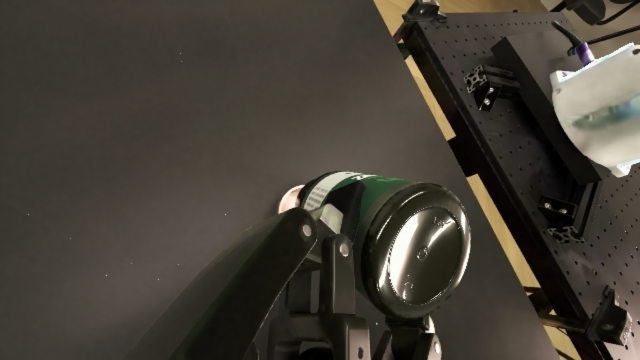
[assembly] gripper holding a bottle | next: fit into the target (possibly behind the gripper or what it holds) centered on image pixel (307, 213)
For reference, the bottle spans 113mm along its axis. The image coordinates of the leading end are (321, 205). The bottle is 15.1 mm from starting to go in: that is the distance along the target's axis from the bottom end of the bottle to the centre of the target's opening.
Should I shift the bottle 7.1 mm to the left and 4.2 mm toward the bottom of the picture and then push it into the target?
Not yet. Swing the bottle's tail end 6.4 degrees to the left and 23.6 degrees toward the top of the picture, pivoting on its leading end. Then make that move, and guide it straight in.
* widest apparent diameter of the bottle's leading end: 56 px
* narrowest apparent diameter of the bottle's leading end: 49 px
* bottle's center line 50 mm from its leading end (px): (352, 219)
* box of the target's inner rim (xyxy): [280, 187, 332, 240]
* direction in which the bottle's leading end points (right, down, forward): [-0.42, -0.10, 0.90]
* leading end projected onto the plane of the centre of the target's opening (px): (315, 209)
